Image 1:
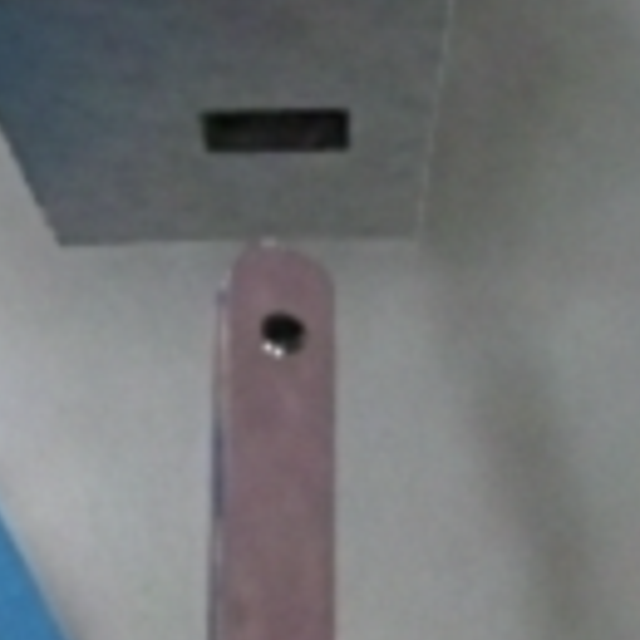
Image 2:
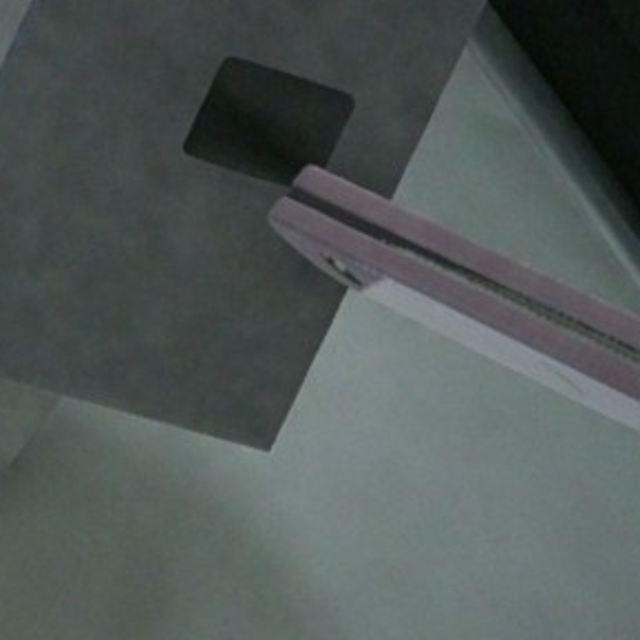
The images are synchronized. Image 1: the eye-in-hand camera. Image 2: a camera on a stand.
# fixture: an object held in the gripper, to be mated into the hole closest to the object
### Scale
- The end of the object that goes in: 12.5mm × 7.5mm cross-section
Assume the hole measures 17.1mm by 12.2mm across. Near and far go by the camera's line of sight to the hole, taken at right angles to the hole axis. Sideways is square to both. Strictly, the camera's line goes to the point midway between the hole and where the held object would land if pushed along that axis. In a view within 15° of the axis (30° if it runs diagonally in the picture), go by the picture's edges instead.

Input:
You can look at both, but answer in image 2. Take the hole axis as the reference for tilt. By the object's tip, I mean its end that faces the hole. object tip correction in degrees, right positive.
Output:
11

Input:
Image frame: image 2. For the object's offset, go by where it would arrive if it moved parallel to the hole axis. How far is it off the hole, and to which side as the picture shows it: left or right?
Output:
3.3 mm to the left

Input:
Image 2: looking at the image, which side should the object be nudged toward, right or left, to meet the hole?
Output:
right

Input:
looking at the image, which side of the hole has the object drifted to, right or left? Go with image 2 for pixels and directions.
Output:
left

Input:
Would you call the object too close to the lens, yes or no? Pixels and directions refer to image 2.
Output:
No

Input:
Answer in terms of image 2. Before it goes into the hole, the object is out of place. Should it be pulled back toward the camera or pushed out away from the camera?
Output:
Pulled back

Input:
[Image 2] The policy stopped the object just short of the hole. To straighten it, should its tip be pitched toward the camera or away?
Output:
Its tip should be pitched toward the camera.

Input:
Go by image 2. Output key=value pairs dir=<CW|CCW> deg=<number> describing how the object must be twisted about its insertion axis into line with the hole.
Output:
dir=CCW deg=21
